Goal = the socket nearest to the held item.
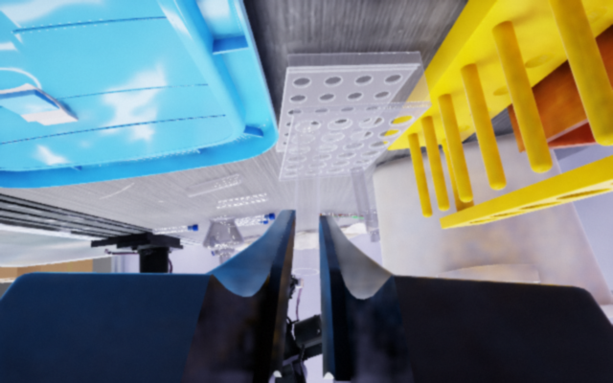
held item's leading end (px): [308, 127]
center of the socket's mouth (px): [307, 126]
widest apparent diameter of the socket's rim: 25 px
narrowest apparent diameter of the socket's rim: 10 px
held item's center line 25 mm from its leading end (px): [308, 166]
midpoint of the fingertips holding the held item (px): [307, 210]
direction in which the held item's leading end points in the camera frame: [0.02, -0.88, 0.47]
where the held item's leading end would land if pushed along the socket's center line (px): [308, 122]

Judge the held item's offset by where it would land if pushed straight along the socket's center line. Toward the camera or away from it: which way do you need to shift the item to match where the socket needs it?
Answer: Away

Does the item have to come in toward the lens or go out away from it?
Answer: out

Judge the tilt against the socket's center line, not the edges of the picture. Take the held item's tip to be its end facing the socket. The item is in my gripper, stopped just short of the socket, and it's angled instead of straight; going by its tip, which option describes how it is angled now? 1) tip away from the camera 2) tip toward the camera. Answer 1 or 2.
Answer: 1

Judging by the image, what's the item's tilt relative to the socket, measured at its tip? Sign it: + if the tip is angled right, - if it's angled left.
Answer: 7.1°

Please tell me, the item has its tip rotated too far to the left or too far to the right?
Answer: Too far to the right.
